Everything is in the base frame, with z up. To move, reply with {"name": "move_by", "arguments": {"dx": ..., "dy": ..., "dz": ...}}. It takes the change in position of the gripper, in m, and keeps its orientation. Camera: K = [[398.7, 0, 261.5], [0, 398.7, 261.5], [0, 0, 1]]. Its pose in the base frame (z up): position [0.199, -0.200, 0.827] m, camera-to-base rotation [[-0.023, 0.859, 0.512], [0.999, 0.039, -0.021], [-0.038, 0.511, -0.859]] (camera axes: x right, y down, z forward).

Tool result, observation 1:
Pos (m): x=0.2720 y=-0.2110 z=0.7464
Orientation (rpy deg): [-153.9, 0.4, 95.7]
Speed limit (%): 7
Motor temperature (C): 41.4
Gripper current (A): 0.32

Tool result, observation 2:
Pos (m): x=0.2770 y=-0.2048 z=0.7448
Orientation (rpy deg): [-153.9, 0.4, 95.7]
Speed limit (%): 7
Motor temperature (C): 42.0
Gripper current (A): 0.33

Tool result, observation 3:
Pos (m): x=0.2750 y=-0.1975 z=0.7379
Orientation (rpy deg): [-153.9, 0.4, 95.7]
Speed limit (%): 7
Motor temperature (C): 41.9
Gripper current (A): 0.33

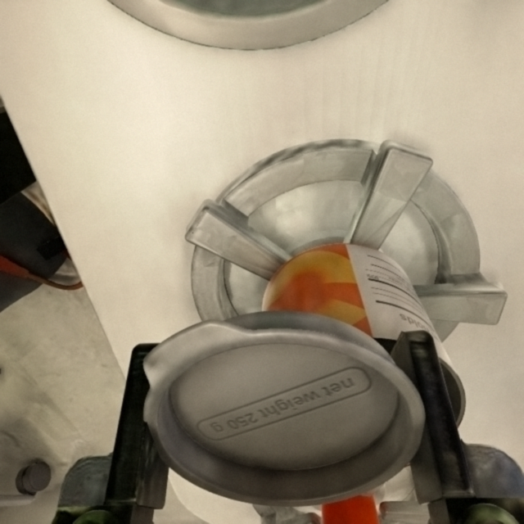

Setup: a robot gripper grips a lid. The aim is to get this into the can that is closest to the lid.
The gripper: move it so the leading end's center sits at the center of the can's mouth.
{"name": "move_by", "arguments": {"dx": 0.0216, "dy": 0.0250, "dz": -0.0144}}

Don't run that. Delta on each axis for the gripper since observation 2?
x=-0.0020 y=0.0073 z=-0.0069

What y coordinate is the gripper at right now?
-0.1975 m
